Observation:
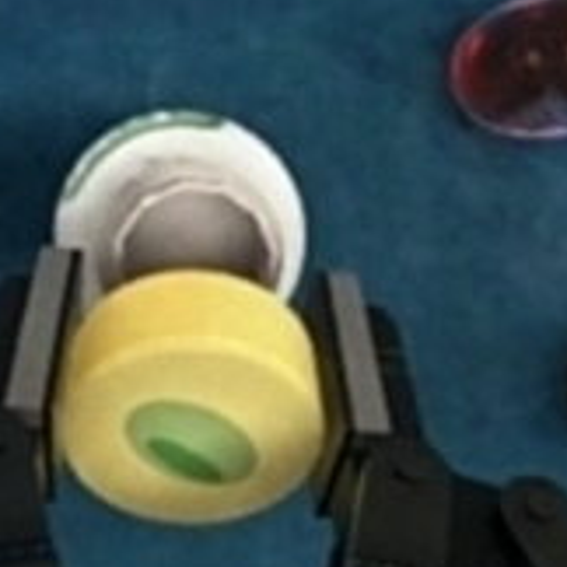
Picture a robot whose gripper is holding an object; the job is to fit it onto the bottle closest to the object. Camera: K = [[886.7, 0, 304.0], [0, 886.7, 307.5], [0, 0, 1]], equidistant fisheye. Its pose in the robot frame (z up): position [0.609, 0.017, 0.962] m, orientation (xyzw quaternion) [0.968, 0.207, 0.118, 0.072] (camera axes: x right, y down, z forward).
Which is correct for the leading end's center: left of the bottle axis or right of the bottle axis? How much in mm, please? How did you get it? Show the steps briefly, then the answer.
Leading end at [191, 365], bottle at [195, 265]
Gap along the axis ≈ 36.5 mm
Pushed straight on, it lands at [178, 321]
Its miss has a component of 18.4 px left
Scale that way ≈ 4.88 px/mm
Offset = 18.4 / 4.88 = 3.8 mm
So: Left, 3.8 mm

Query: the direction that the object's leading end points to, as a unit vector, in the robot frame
[-0.12, 0.44, -0.89]

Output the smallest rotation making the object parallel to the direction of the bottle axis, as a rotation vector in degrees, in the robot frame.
[-26, -7, 0]

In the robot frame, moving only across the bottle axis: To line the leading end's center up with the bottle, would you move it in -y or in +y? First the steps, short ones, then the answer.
Move right ≈ 3.8 mm, along [0.90, 0.43, 0.00]
Move down in the image ≈ -11.4 mm, along [0.43, -0.90, 0.00]
y: 3.8 × 0.43 + -11.4 × -0.9 = 11.9 mm
So: +y

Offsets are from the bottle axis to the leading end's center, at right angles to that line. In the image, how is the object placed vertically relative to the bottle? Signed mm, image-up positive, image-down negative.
-11.4 mm

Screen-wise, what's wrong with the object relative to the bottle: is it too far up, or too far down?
It's too far down on the screen.

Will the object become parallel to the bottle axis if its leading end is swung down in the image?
Yes

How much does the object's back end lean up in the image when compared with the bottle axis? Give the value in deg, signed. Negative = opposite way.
-27

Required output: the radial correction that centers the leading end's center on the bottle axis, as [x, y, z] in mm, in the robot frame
[-1.4, 11.9, 0.0]

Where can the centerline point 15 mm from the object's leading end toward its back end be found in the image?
[192, 431]

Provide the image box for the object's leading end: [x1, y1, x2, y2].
[70, 267, 312, 448]

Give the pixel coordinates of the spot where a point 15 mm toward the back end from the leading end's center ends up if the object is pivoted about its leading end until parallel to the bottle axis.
[199, 391]

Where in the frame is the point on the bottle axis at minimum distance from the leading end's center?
[212, 297]

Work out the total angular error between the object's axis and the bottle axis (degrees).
27°
